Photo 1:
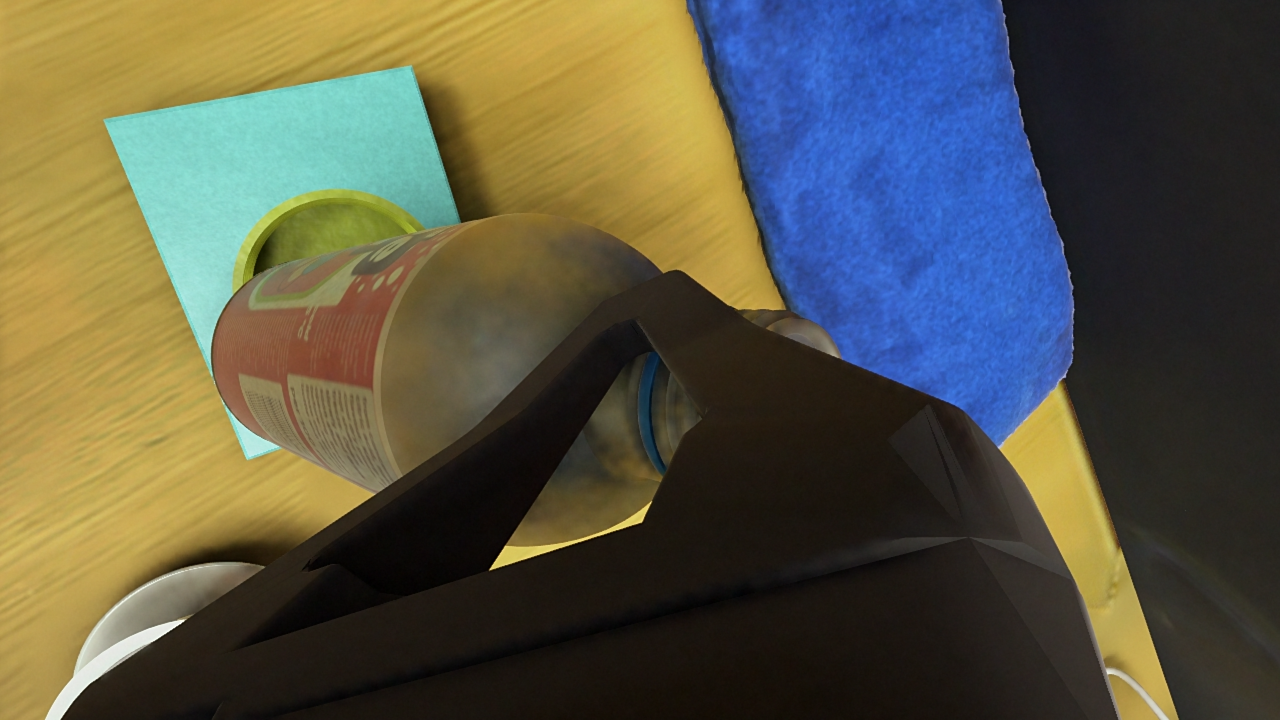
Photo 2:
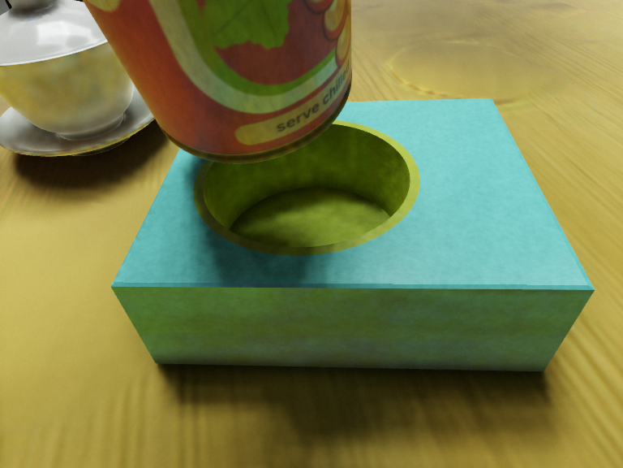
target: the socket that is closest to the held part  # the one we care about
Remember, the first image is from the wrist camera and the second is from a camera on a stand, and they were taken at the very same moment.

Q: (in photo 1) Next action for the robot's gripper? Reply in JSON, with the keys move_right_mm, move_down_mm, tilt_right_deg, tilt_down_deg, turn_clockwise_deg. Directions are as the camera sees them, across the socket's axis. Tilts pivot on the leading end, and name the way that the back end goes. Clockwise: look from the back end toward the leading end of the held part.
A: {"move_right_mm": 10.2, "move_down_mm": -20.5, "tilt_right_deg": -19, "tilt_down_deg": 3, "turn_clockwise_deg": 0}
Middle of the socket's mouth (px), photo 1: [347, 291]
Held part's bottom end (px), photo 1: [319, 354]
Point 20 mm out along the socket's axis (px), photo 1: [348, 293]
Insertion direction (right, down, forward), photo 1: [-0.40, -0.13, 0.91]
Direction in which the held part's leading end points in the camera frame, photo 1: [-0.67, -0.04, 0.74]
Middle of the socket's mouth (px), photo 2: [305, 174]
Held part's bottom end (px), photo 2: [251, 83]
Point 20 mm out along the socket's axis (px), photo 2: [301, 120]
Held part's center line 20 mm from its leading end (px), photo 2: [236, 30]
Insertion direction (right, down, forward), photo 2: [0.05, 0.72, 0.69]
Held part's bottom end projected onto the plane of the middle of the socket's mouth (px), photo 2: [262, 150]
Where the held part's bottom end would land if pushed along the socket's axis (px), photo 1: [321, 346]
